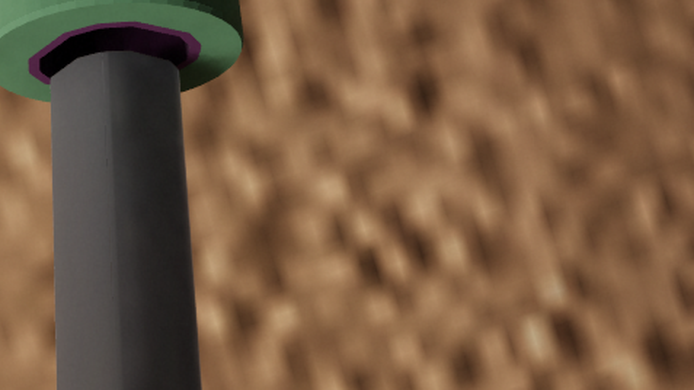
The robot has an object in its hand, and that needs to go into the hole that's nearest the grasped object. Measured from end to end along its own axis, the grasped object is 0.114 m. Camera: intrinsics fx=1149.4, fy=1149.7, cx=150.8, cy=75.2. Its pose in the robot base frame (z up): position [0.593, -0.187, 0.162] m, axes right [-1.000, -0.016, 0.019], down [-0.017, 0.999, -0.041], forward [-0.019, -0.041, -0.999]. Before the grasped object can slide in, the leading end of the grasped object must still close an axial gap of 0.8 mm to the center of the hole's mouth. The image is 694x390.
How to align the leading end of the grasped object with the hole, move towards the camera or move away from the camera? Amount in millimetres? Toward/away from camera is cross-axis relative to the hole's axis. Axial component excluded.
towards, 3 mm
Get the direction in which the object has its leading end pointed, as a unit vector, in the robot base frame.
[0.06, -0.92, -0.38]
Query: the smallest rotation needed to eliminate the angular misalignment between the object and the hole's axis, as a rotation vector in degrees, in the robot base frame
[-3, -1, 2]
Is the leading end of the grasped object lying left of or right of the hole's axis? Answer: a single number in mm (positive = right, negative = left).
0
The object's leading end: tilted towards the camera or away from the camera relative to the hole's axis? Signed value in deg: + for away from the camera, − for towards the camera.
3
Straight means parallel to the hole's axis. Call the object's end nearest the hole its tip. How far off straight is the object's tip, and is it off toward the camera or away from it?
3°, away from the camera
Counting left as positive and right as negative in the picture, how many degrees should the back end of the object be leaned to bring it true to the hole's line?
-2°
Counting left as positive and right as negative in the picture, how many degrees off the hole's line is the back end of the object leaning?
2°
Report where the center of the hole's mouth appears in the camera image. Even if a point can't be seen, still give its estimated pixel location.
(114, 59)
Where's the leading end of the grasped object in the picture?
(114, 79)
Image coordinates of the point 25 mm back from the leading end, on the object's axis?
(126, 340)
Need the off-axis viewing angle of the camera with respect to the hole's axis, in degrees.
67°
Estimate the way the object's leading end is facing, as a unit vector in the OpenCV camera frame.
[-0.06, -0.91, 0.42]
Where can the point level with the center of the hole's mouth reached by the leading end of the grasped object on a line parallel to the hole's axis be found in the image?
(113, 72)
